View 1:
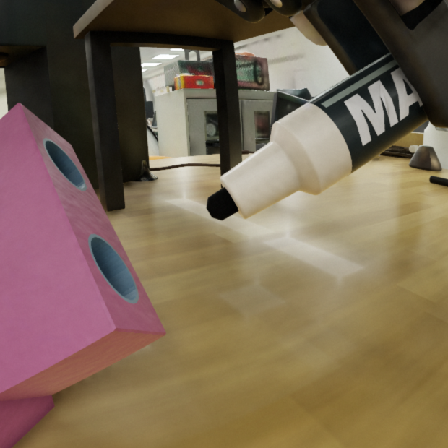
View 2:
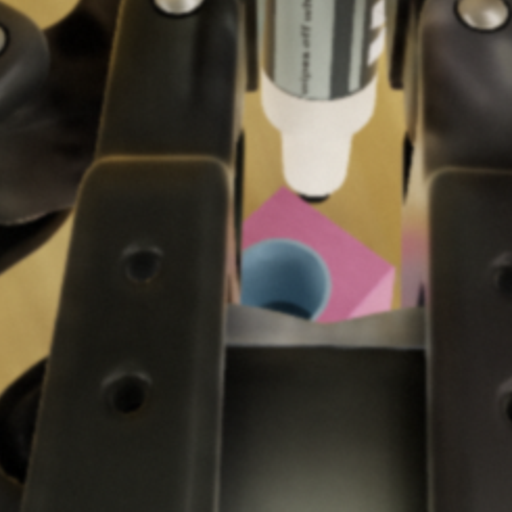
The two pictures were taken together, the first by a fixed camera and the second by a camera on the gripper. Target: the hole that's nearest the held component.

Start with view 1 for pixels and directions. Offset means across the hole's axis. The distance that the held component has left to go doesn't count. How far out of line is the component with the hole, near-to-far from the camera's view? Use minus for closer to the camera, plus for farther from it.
-5.9 mm
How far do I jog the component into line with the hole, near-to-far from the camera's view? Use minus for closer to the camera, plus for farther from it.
+5.9 mm
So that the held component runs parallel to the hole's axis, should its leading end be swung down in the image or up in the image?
Down
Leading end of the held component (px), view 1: [209, 212]
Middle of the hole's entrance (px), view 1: [114, 268]
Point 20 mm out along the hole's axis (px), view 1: [183, 221]
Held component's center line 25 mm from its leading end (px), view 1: [304, 153]
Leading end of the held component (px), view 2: [313, 196]
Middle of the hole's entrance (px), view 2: [278, 284]
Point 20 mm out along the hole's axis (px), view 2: [278, 217]
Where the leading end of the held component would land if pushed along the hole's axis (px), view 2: [310, 285]
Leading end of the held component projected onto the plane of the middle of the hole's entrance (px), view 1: [111, 277]
